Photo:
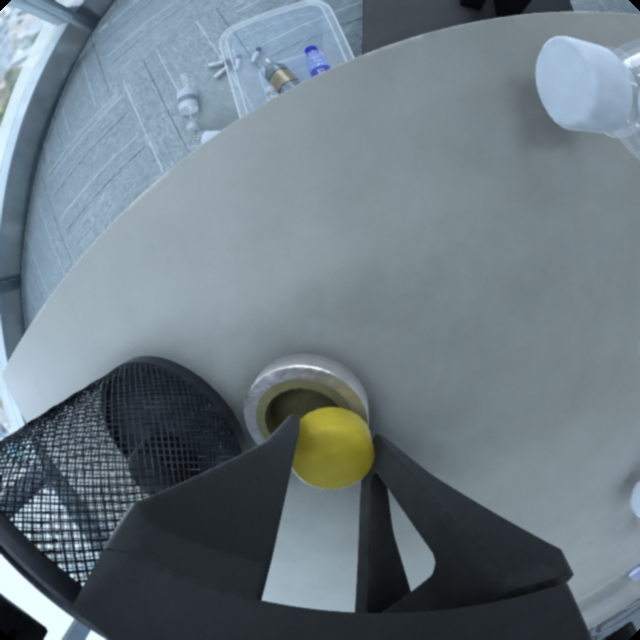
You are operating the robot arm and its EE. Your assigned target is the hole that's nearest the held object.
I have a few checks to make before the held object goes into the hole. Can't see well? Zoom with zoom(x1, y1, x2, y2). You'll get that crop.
zoom(200, 290, 440, 530)
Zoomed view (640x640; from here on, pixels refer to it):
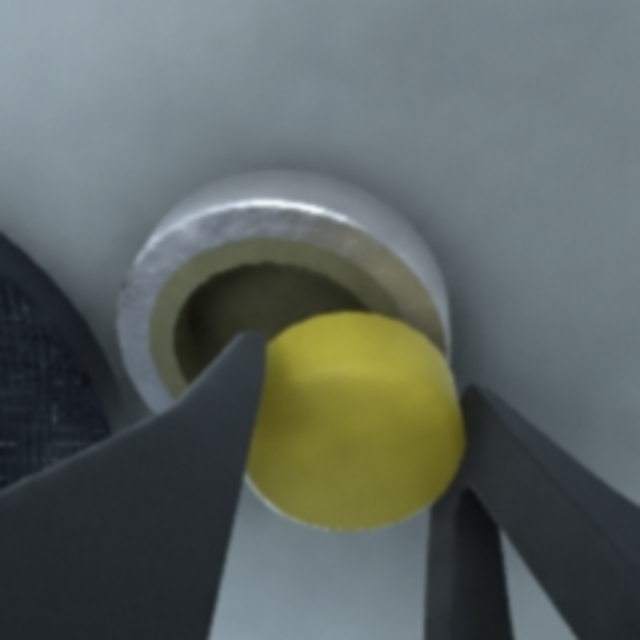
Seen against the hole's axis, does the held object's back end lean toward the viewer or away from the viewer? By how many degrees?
4.3° toward
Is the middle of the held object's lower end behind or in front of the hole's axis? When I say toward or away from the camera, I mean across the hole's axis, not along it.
behind
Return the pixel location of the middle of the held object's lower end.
[349, 402]
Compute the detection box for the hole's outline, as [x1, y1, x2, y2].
[173, 261, 387, 437]
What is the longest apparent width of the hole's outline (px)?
217
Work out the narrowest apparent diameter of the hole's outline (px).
171
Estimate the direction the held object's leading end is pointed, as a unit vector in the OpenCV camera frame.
[0.02, -0.22, 0.98]
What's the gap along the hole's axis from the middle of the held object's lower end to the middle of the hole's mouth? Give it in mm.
3 mm
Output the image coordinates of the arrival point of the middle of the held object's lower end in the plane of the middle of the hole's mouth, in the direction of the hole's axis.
[351, 388]
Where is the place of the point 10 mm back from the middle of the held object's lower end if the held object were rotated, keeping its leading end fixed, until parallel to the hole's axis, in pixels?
[343, 449]
